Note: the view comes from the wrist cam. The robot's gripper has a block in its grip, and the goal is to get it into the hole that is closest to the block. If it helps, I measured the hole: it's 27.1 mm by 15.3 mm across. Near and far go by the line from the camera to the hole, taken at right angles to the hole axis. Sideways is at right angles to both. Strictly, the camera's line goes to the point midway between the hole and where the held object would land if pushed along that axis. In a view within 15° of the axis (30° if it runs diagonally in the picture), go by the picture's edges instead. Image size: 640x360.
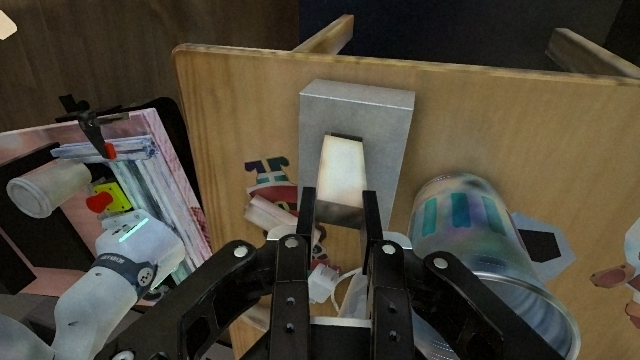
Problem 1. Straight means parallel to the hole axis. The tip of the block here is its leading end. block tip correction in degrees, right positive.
11

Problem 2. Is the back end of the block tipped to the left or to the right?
right

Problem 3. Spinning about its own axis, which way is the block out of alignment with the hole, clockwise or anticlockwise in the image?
It's out clockwise.

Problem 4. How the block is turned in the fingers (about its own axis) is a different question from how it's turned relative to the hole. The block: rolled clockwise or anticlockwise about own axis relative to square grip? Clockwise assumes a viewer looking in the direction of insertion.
Clockwise

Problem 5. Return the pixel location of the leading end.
(341, 147)

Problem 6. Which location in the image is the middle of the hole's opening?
(342, 144)

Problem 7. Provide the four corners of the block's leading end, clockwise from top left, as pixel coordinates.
(325, 134), (362, 142), (357, 160), (320, 152)

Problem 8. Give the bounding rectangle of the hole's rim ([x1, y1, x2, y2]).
[323, 131, 362, 156]

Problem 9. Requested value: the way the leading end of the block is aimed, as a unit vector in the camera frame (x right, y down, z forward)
[0.07, -0.53, 0.85]

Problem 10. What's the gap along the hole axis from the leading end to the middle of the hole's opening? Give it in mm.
5.5 mm

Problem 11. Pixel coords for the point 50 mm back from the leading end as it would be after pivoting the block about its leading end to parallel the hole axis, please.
(322, 184)

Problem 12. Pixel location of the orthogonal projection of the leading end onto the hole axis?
(340, 147)
